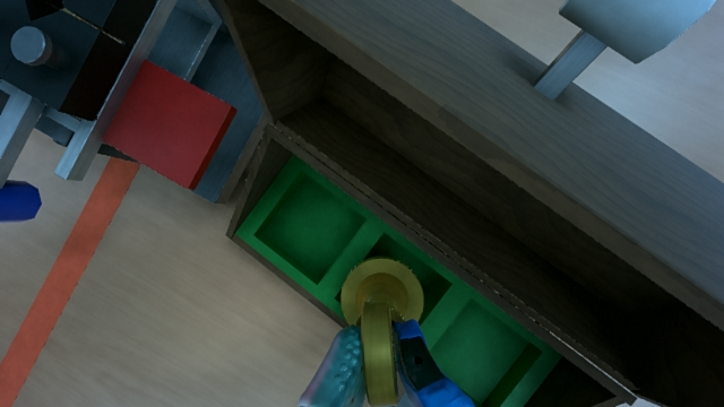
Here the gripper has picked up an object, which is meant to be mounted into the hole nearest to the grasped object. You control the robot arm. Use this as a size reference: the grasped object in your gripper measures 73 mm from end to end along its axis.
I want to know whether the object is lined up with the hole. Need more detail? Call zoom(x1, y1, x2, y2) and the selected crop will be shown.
zoom(240, 157, 490, 407)
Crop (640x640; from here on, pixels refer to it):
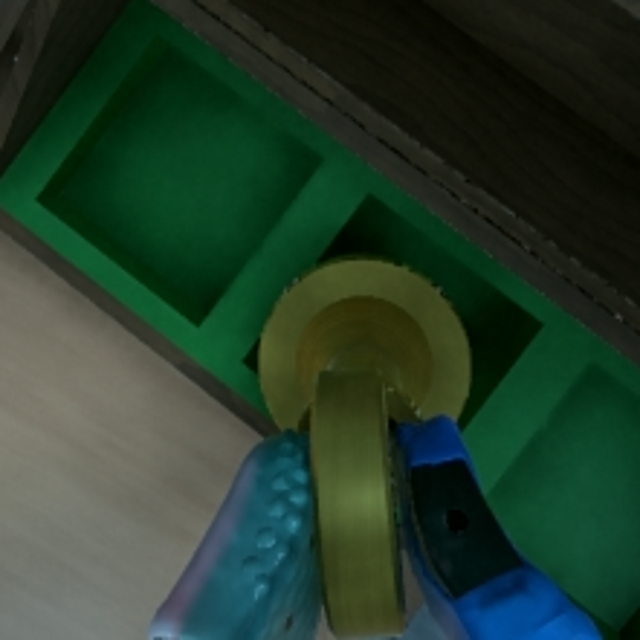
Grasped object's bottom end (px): (364, 356)
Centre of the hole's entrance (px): (390, 343)
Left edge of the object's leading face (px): (262, 358)
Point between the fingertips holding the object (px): (354, 432)
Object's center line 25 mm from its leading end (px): (362, 398)
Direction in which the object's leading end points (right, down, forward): [0.08, 0.04, 1.00]
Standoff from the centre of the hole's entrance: 3.7 mm
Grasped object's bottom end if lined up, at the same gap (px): (391, 348)
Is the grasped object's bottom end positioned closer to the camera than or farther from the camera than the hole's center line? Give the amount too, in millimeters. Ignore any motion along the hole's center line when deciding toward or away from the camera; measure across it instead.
1.4 mm farther
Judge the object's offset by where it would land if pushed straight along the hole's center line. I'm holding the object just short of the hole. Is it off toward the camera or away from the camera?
It's off away from the camera.
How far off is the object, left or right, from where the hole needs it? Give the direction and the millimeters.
5.4 mm left
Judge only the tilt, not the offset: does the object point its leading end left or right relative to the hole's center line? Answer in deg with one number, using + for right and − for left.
0
